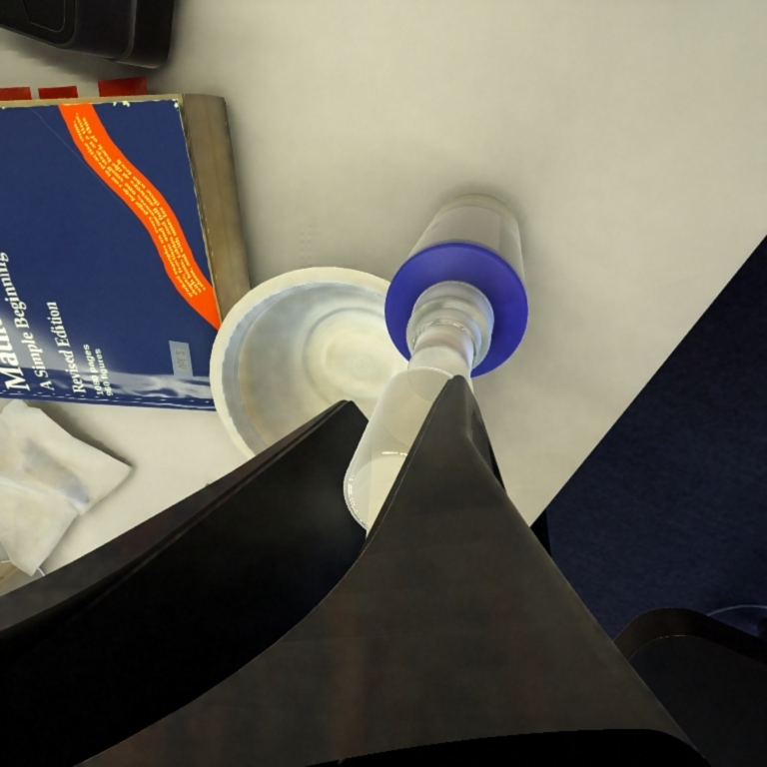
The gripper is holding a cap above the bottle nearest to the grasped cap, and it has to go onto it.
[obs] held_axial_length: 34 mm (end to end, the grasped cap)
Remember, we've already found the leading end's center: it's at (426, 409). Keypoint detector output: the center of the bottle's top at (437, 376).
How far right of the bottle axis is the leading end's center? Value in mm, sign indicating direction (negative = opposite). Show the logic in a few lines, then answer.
Leading end at (426, 409), bottle at (437, 376)
Gap along the axis ≈ 23.2 mm
Pushed straight on, it lands at (436, 369)
Its miss has a component of 2.5 px left
Scale that way ≈ 3.7 px/mm
Offset = 2.5 / 3.7 = 0.7 mm
=> -0.7
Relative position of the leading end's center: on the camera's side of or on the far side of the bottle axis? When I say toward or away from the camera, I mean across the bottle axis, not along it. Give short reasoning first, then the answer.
Leading end at (426, 409), bottle at (437, 376)
Gap along the axis ≈ 23.2 mm
Pushed straight on, it lands at (436, 369)
Its miss has a component of 6.5 px towards the camera
Scale that way ≈ 3.33 px/mm
Offset = 6.5 / 3.33 = 2.0 mm
=> camera's side
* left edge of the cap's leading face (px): (380, 397)
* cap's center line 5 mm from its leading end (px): (423, 420)
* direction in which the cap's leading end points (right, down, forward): [0.21, -0.43, 0.88]
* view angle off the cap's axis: 30°
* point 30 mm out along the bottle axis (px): (423, 432)
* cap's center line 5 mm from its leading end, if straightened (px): (423, 420)
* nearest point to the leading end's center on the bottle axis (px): (427, 417)
